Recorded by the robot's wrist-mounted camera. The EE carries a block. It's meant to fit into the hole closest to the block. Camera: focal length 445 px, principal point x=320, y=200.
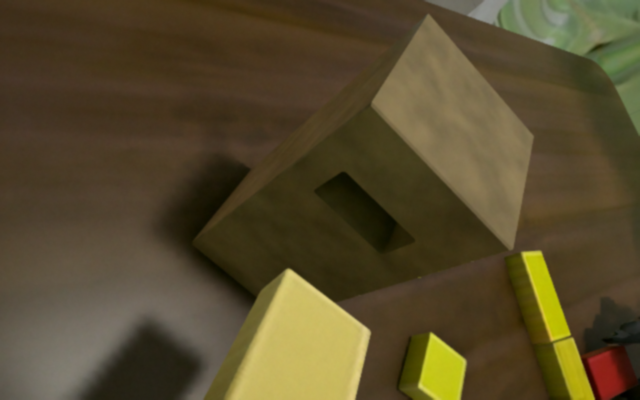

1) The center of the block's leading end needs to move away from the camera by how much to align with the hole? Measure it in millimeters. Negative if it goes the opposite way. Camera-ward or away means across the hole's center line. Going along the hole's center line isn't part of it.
-12.0
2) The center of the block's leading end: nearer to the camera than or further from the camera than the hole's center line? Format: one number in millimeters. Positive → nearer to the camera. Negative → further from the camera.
-12.0
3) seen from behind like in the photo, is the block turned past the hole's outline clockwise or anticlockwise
anticlockwise
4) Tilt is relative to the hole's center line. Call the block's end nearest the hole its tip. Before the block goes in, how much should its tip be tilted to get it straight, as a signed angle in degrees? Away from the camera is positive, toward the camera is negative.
-11.9°
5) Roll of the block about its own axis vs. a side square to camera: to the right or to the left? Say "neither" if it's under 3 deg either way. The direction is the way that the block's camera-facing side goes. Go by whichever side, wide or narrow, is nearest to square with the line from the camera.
Right
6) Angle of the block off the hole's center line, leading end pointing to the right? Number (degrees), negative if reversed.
-4.9
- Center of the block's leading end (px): x=316, y=309
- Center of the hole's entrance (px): x=364, y=215
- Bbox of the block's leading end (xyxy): [260, 265, 373, 348]
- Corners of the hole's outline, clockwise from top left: x=312, y=190, x=343, y=170, x=417, y=241, x=381, y=255
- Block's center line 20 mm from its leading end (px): x=292, y=372
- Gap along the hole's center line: 27.8 mm
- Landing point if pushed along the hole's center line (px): x=352, y=237
